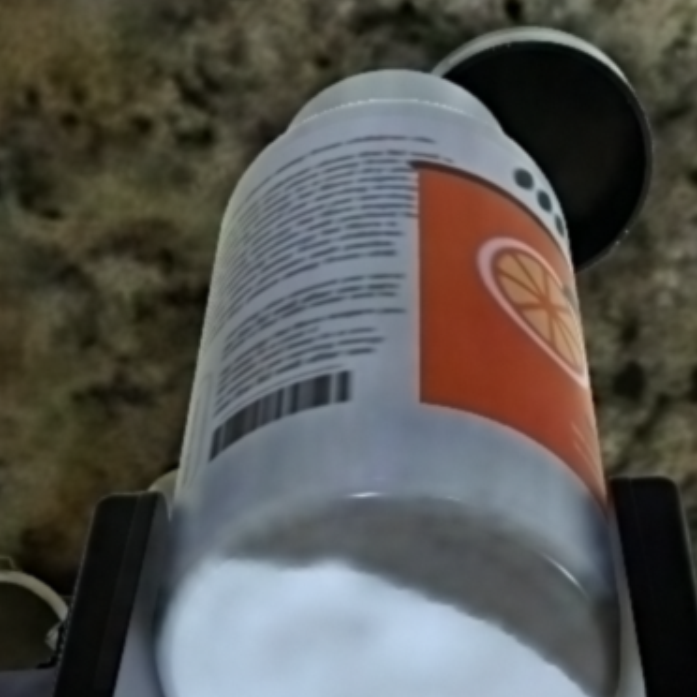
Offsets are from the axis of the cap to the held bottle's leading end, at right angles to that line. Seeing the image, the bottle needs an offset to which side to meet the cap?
The right
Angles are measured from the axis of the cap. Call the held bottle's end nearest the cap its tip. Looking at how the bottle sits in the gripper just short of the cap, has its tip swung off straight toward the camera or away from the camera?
Its tip has swung 14° toward the camera.
